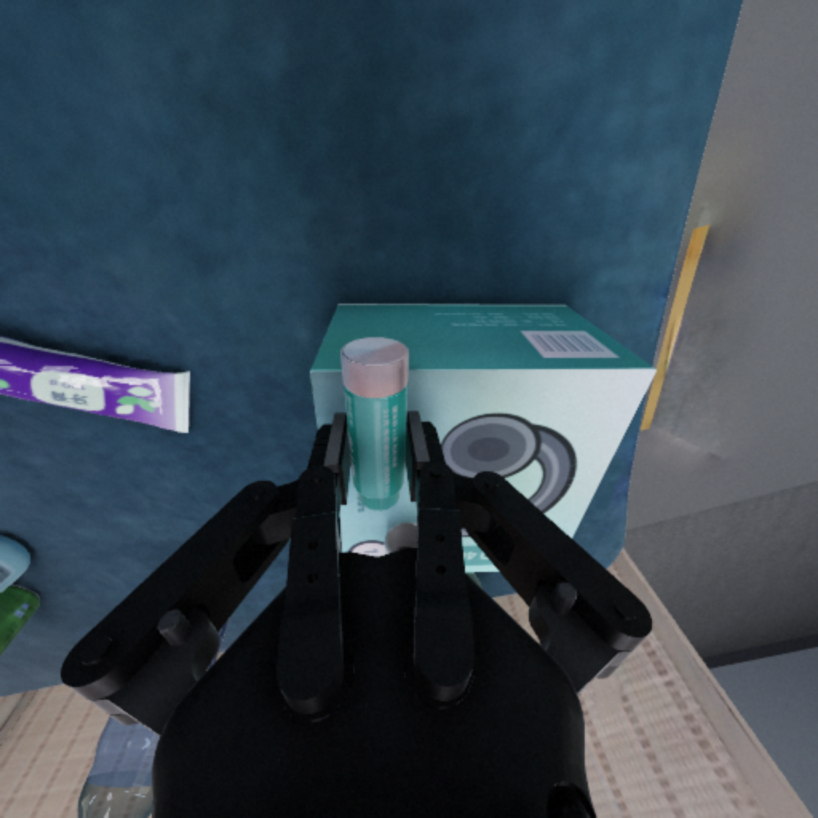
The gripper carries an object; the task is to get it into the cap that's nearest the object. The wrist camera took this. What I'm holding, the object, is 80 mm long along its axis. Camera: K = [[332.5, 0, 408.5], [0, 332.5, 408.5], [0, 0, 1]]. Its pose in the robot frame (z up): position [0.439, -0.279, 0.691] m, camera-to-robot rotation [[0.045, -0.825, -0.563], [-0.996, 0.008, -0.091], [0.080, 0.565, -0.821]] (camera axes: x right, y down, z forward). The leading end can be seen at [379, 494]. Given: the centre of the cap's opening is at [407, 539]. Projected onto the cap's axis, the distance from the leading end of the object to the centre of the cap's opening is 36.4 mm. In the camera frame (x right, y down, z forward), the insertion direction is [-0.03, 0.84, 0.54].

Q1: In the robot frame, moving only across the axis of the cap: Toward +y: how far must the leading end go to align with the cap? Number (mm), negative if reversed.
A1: -15.1
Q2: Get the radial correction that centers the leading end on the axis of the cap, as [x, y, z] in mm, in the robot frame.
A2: [0.2, -15.1, 1.5]
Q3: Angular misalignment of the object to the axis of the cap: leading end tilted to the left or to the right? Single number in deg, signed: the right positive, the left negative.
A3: 0
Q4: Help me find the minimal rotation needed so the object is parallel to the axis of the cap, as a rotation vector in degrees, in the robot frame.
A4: [0, 1, 0]
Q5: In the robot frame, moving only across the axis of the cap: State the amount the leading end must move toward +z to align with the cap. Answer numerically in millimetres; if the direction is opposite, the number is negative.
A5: 1.5
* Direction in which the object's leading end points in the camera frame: [-0.03, 0.83, 0.56]
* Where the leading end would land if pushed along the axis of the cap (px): [380, 538]
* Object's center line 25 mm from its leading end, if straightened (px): [378, 456]
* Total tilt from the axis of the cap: 1°
